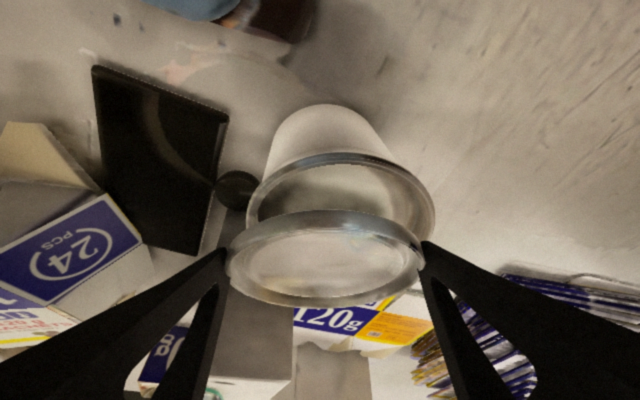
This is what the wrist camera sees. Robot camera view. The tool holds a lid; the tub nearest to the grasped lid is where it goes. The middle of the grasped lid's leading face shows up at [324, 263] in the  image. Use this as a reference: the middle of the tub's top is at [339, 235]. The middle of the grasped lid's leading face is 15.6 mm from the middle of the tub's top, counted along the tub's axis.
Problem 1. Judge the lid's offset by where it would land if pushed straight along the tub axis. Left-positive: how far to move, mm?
-7.5 mm

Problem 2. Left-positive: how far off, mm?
7.5 mm

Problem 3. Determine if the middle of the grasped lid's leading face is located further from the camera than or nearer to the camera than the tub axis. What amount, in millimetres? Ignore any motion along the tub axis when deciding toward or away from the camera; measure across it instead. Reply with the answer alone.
1.0 mm further

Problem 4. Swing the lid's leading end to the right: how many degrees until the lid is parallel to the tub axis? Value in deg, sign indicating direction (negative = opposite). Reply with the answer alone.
+1.2

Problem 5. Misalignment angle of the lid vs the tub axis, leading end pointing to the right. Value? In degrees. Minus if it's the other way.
-1.2

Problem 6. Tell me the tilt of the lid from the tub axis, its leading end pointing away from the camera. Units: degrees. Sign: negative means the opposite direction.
-10.3

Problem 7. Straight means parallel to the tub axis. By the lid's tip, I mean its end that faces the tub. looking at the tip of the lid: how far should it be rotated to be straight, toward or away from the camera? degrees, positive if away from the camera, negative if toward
+10.3°
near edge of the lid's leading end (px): [320, 207]
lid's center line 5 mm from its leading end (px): [324, 273]
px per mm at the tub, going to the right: 2.0
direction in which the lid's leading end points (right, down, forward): [-0.02, -0.79, 0.62]
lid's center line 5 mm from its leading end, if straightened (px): [324, 272]
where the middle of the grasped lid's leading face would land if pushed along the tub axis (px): [324, 236]
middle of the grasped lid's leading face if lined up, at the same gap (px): [340, 261]
